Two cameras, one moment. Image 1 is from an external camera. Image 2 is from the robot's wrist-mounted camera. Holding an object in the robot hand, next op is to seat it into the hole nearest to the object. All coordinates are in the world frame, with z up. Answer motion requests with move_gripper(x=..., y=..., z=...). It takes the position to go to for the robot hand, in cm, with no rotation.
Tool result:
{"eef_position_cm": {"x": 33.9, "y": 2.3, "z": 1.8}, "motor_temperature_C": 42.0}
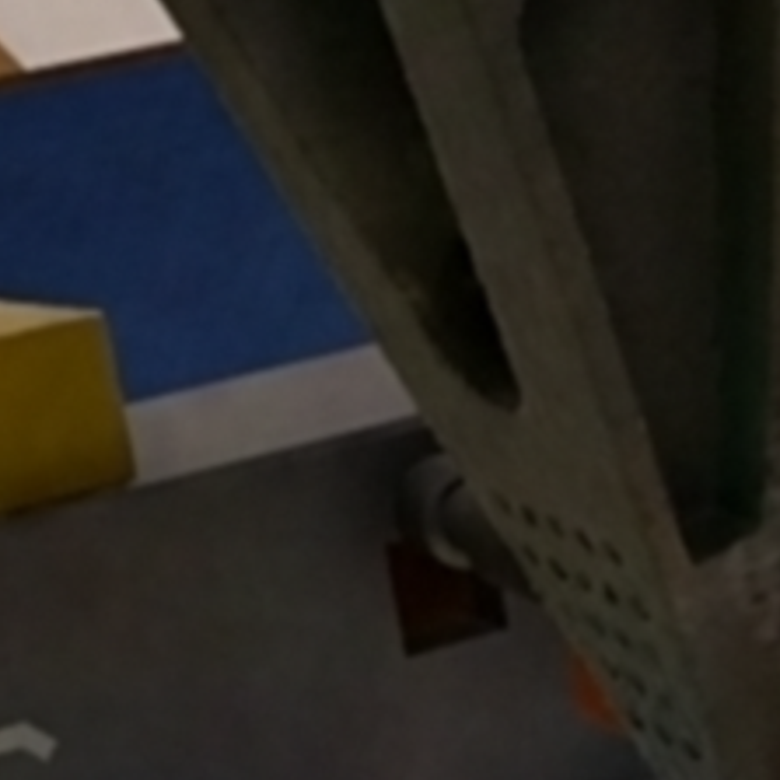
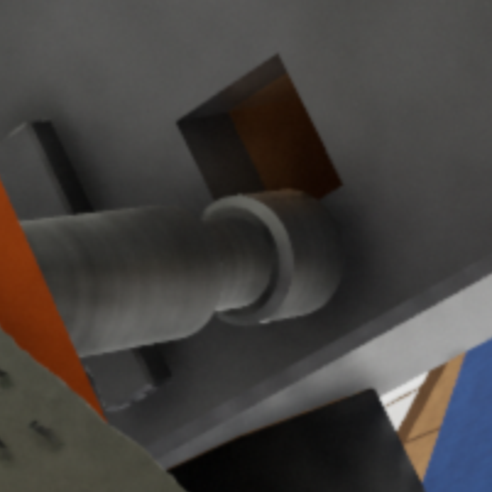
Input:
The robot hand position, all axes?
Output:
{"x": 33.9, "y": 2.3, "z": 1.8}

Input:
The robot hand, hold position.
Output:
move_gripper(x=33.9, y=2.3, z=1.8)
